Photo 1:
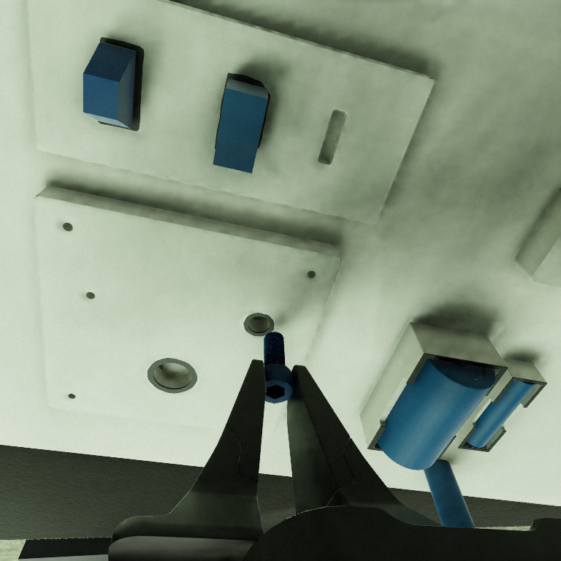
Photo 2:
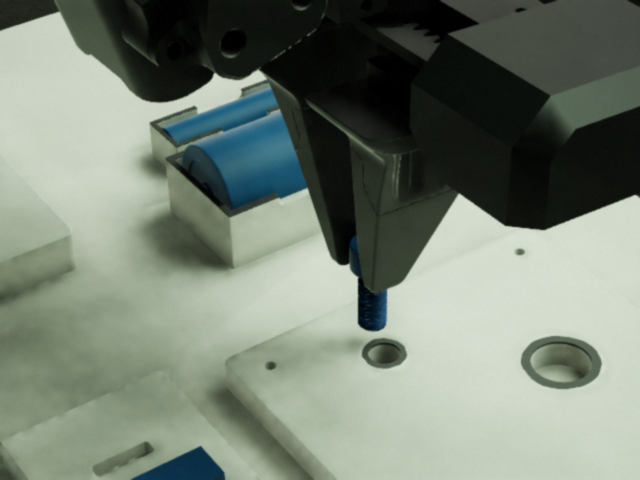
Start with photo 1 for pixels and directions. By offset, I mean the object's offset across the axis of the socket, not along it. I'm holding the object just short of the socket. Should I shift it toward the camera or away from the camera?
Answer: I should shift it toward the camera.

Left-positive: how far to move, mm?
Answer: 6 mm
